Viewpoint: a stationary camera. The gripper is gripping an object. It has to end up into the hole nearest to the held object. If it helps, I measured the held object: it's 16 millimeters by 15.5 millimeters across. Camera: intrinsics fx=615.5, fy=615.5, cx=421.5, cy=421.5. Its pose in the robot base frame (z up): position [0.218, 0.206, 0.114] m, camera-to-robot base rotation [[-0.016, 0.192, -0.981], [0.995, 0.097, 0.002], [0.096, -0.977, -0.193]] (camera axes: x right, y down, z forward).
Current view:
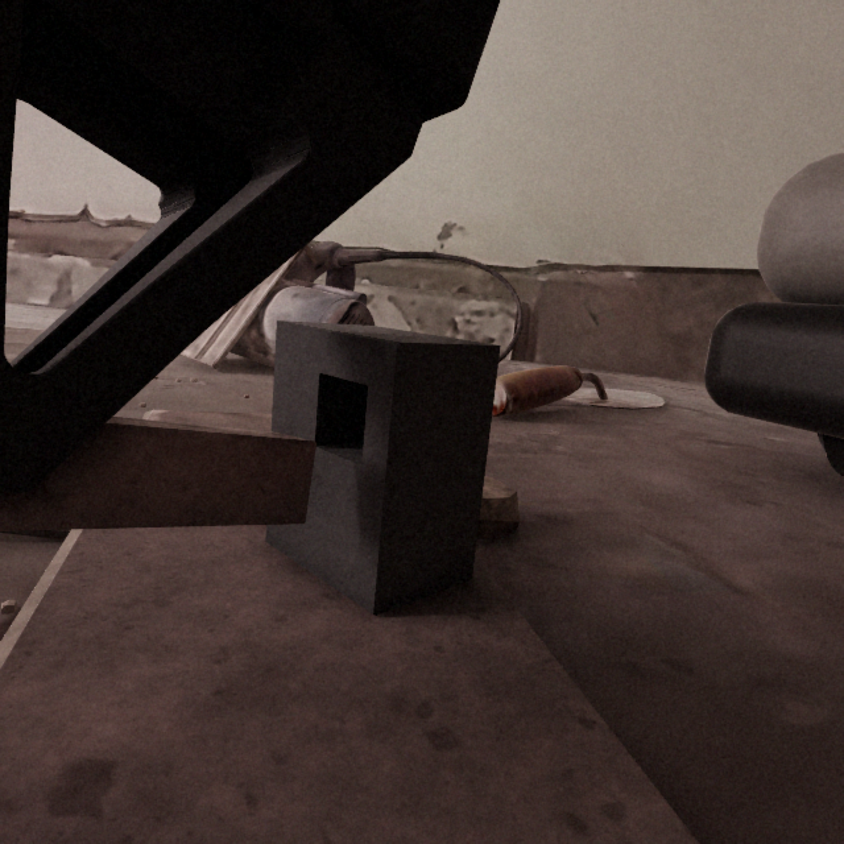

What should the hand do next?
Swing the object's tail end 9° down in the image, pivoting on its leading end. Turn it 6° clockwise, as seen from its tail end. Move the object 10.8 mm up in the image and 2.9 mm farther from the camera. Then push it straight in.

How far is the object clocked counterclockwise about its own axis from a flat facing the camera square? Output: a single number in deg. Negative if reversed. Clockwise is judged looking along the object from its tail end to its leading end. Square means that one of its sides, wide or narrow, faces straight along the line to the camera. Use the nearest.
-8

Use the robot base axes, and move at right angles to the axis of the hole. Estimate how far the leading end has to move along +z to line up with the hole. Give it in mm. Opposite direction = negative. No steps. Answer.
9.5

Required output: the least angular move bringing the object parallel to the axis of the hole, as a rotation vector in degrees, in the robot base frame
[7, 6, 1]

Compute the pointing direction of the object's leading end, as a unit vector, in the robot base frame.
[-0.68, 0.71, -0.16]

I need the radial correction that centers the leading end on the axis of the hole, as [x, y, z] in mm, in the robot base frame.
[-4.2, -4.2, 9.5]
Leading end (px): [290, 475]
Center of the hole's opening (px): [339, 417]
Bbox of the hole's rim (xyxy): [314, 372, 368, 465]
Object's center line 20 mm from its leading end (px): [190, 471]
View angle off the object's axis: 57°
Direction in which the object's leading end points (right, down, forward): [0.71, 0.10, 0.70]

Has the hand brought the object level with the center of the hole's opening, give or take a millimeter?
No
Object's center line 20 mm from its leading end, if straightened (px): [189, 490]
